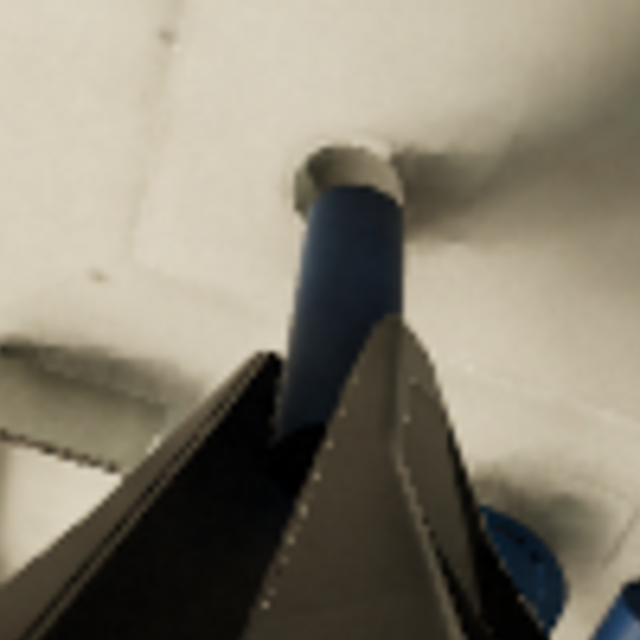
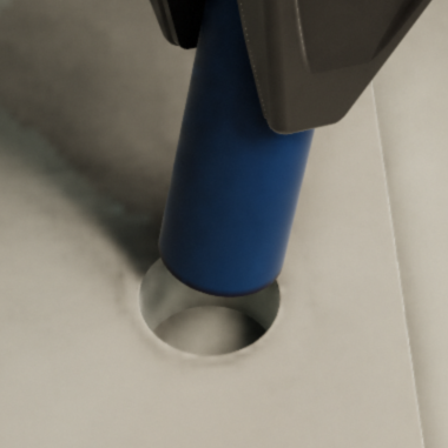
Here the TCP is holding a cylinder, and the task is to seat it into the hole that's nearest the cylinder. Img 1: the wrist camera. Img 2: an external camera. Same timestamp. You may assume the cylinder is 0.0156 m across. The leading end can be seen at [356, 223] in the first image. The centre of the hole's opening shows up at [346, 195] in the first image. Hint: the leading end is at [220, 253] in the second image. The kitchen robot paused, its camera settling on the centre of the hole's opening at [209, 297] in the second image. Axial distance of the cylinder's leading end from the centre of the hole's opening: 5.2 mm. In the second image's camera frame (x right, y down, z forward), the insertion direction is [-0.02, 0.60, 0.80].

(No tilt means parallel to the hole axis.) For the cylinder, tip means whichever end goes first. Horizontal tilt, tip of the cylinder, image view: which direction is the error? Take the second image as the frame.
Left
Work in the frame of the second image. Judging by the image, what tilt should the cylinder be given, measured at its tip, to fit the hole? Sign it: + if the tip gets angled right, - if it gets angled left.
8.6°
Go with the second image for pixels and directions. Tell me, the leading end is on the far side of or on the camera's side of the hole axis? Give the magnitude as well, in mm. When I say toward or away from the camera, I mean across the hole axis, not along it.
far side, 2.8 mm
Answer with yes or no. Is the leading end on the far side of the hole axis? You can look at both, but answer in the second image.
yes
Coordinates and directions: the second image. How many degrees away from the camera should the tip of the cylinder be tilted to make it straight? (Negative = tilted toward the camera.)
7.5°
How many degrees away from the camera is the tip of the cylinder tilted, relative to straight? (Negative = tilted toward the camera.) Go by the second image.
-7.5°
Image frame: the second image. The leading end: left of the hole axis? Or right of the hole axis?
right
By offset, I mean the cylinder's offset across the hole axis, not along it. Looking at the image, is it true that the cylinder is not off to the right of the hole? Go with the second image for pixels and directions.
No
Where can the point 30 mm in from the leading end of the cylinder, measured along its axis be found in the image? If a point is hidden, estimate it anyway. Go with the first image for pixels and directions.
[344, 357]
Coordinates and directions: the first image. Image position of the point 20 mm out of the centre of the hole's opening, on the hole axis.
[328, 251]
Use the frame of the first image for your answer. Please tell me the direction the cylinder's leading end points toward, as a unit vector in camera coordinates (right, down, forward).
[0.00, -0.64, 0.77]
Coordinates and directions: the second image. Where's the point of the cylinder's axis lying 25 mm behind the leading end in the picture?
[252, 107]
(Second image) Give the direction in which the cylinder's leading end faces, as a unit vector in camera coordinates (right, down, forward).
[-0.17, 0.70, 0.70]
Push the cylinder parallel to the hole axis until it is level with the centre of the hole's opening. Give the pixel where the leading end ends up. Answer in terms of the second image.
[220, 278]
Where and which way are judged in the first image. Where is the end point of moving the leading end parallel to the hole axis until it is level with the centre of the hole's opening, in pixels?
[359, 209]
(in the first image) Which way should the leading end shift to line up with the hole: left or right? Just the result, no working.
left
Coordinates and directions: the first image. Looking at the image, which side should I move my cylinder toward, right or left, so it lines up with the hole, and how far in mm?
Left, 2.7 mm
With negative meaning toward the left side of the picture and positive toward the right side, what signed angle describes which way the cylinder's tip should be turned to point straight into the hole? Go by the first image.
+6.5°
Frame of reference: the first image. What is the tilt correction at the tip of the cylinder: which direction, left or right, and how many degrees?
Right, 6.5°
